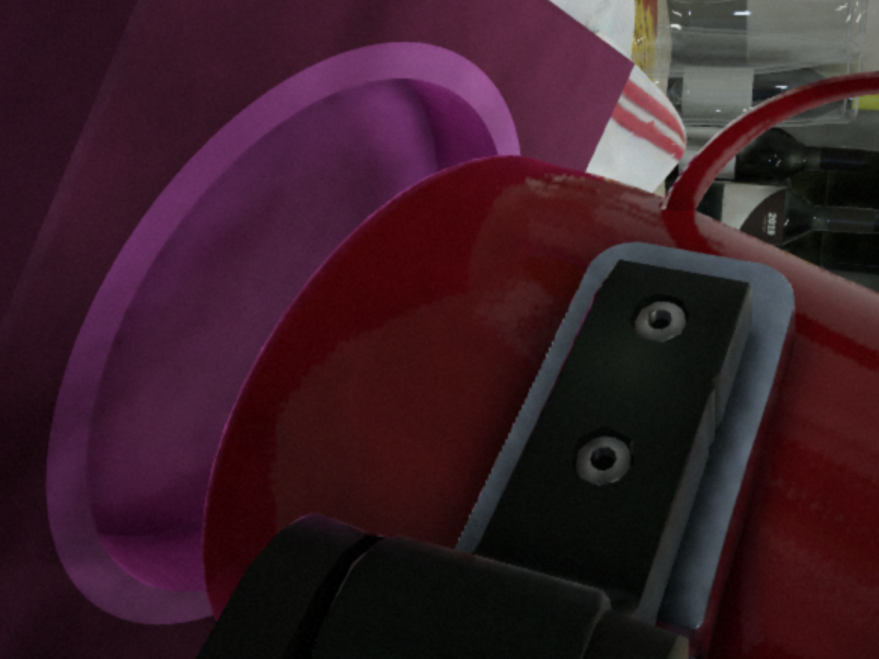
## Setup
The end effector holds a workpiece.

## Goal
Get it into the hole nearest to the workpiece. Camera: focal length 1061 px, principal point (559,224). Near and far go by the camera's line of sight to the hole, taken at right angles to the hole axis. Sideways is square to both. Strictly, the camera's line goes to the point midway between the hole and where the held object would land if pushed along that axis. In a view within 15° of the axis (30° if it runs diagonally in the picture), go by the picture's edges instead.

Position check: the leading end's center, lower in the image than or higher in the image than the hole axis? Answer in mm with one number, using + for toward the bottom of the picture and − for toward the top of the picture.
1.0
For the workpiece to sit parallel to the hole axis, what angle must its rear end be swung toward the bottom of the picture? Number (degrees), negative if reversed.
0
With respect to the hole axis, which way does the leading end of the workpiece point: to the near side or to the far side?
Far side
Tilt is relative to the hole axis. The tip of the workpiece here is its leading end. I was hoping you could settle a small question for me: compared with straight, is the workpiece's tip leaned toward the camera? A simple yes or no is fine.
No
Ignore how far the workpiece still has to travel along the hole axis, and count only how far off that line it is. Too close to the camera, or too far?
Too far.
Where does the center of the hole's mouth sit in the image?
(332,341)
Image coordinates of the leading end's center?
(418,404)
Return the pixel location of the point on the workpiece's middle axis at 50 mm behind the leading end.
(716,590)
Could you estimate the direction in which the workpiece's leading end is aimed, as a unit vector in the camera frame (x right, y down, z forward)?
[-0.79, -0.37, 0.48]
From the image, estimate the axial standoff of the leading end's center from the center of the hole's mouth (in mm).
17.1 mm
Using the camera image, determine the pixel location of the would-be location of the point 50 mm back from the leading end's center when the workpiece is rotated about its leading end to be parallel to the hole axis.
(719,595)
